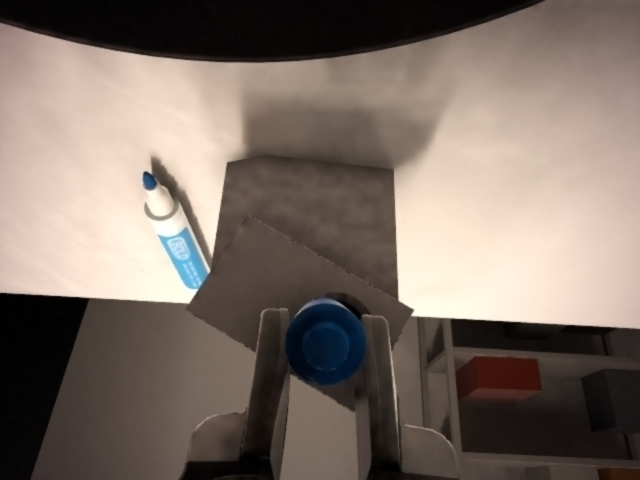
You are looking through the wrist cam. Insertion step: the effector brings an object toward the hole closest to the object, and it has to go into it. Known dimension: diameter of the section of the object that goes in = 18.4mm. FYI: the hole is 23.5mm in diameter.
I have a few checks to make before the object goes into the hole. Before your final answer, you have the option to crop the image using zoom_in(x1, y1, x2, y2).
zoom_in(190, 220, 400, 430)
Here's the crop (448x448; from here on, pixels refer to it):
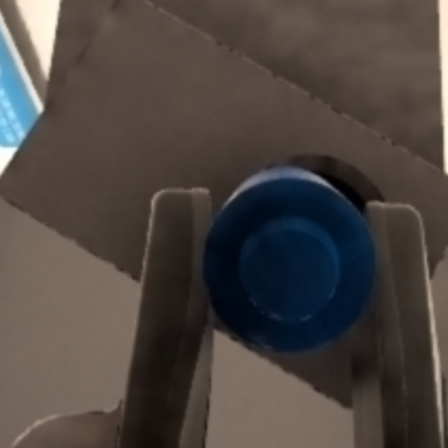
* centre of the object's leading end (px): (285, 230)
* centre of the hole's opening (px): (311, 235)
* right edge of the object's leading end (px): (349, 230)
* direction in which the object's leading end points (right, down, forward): [-0.01, 0.01, 1.00]
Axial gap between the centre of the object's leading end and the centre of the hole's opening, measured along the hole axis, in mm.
Can't tell exactly from nearly end-on: about 2 to 19 mm. A look from the side would help.
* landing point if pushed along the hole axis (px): (282, 239)
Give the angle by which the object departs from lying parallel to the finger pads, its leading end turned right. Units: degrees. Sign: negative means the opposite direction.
-1
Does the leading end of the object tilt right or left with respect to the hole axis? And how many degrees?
0°
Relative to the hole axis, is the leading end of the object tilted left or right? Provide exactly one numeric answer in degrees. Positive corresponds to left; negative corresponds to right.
0
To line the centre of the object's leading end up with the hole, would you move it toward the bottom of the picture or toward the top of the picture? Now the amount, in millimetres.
0.6 mm up
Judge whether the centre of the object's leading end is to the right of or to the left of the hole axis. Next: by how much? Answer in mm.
4.2 mm left
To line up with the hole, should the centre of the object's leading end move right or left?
right
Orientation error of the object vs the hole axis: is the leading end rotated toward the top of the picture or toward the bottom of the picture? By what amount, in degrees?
14° up
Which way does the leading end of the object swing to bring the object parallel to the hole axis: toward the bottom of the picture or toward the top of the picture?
down
